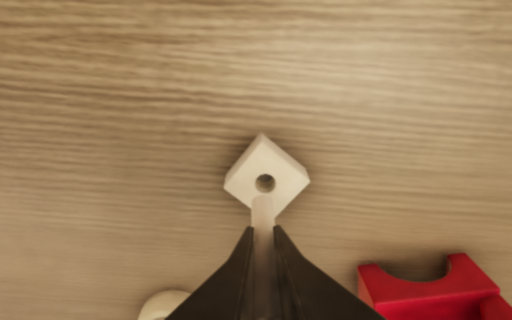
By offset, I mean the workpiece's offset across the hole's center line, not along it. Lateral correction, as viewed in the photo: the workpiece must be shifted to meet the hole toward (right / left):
Right
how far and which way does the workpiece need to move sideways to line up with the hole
1.8 mm right
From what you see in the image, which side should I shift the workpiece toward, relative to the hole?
The right
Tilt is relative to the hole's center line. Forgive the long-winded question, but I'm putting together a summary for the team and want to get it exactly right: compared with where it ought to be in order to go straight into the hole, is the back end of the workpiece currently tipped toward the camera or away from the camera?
Away
